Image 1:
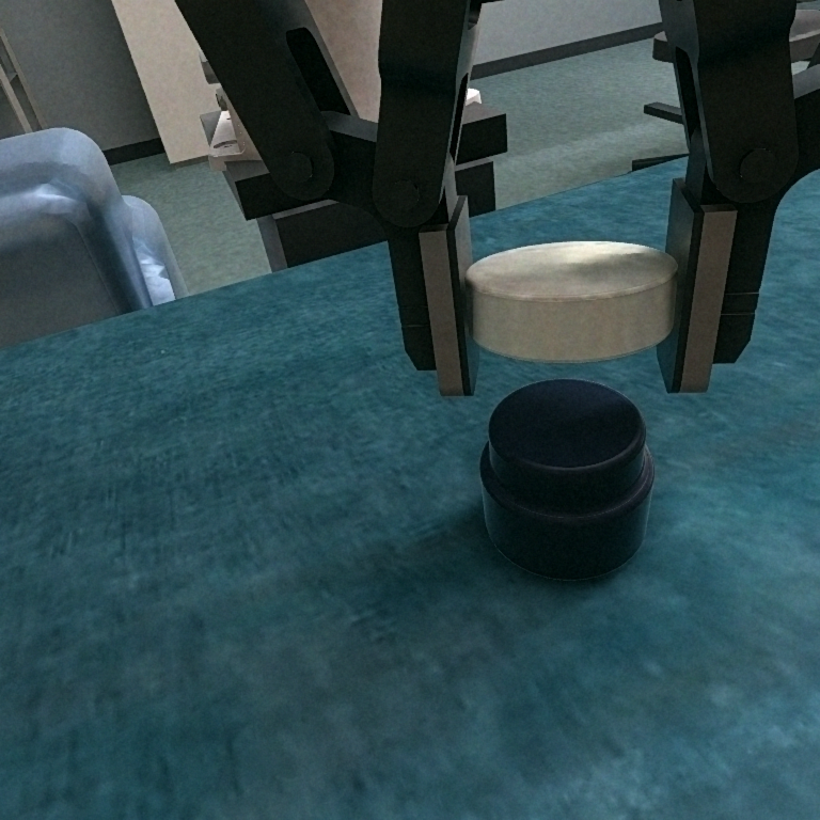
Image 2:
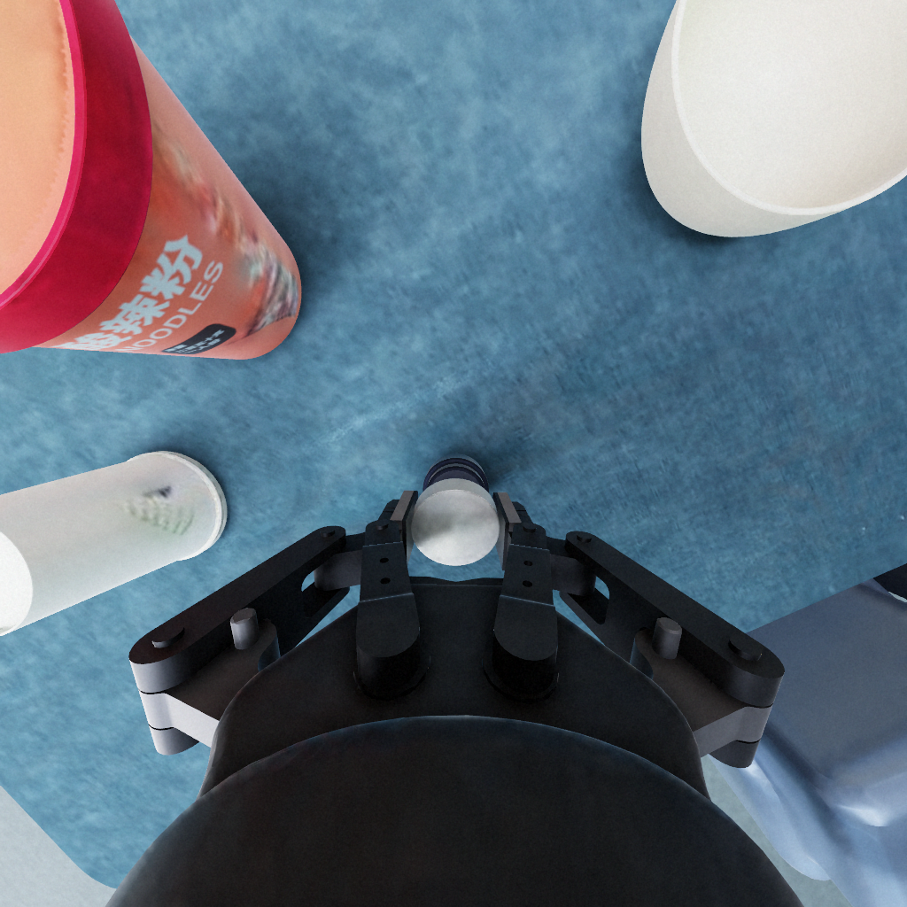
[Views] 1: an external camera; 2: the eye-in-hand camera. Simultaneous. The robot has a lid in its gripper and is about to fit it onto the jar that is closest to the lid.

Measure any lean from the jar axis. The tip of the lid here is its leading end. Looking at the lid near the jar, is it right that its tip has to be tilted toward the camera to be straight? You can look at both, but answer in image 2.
No

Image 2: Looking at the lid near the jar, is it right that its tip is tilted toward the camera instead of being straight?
Yes

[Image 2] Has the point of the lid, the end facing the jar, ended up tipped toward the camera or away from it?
Toward the camera

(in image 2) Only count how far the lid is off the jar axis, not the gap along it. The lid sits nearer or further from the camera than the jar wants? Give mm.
Further, 2 mm.
